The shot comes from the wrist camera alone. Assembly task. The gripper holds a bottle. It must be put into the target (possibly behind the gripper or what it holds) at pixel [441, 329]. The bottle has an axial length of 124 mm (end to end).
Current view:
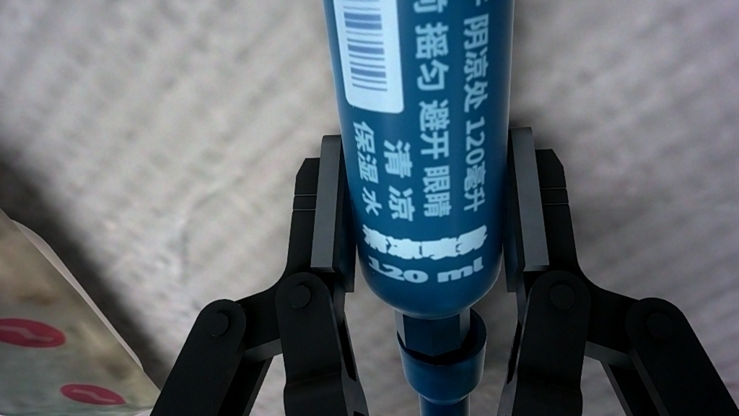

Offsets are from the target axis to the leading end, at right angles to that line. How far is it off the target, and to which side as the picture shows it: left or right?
2.6 mm to the left

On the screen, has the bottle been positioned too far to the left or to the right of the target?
It has been positioned too far to the left.

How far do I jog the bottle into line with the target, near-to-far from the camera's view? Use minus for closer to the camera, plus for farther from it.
+2.2 mm
